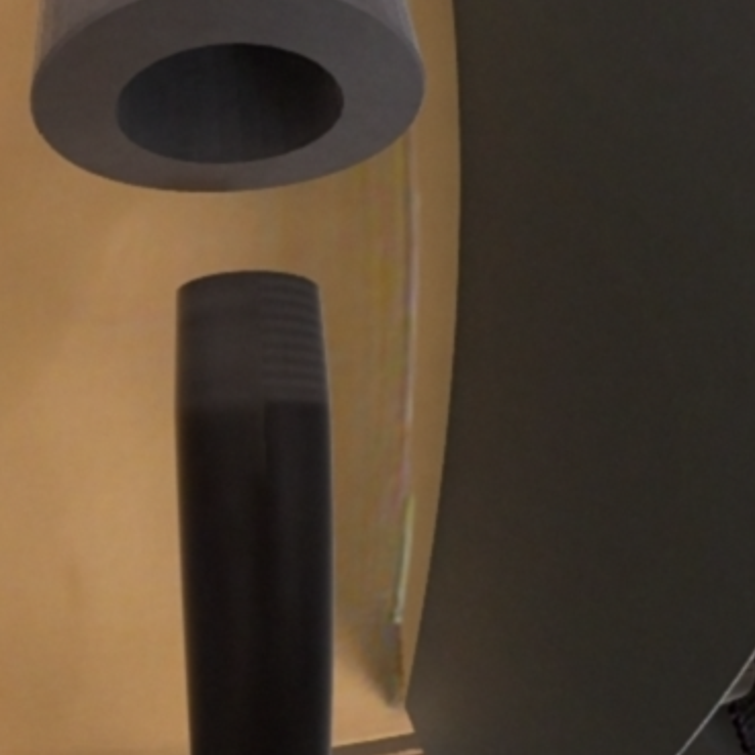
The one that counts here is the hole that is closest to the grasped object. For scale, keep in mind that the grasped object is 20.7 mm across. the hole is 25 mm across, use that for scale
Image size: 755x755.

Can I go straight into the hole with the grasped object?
Not yet. Move the grasped object 19.8 mm toward the camera. Then guide it straight in.
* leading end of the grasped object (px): [247, 293]
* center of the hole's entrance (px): [229, 111]
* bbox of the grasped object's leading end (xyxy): [174, 270, 320, 311]
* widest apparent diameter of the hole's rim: 228 px
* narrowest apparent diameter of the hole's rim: 120 px
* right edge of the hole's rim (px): [343, 108]
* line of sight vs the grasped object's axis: 73.2°
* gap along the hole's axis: 16.6 mm
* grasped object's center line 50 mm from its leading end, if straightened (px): [268, 658]
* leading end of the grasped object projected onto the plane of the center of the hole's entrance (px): [239, 187]
